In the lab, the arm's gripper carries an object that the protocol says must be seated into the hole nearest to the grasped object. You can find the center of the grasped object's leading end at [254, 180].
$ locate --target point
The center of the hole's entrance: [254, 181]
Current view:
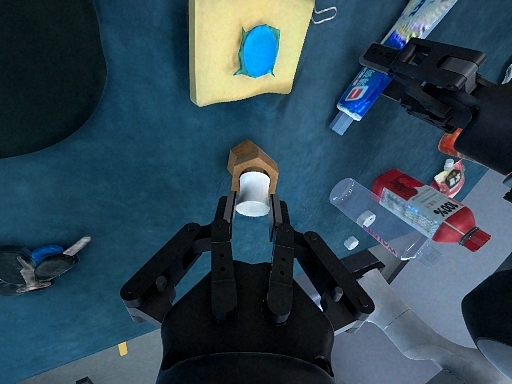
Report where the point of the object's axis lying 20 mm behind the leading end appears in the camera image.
[253, 199]
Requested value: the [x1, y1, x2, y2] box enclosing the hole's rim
[238, 166, 270, 196]
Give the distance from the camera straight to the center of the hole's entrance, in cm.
22.0 cm
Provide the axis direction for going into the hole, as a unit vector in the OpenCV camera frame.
[0.01, -0.41, 0.91]
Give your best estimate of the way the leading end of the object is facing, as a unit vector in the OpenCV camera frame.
[0.05, -0.88, 0.48]
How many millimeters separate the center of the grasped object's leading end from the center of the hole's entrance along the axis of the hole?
Unclear at this size: probably 5 to 28 mm. A closer look would settle it.
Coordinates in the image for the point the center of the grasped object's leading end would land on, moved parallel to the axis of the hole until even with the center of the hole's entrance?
[255, 176]
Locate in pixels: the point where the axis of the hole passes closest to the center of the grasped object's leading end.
[254, 185]
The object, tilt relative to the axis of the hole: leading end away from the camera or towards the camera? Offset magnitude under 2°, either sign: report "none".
Towards
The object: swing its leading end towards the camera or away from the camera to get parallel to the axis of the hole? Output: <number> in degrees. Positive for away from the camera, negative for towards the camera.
37
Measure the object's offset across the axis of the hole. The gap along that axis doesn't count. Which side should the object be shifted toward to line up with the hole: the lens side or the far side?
the far side
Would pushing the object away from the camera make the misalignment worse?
No
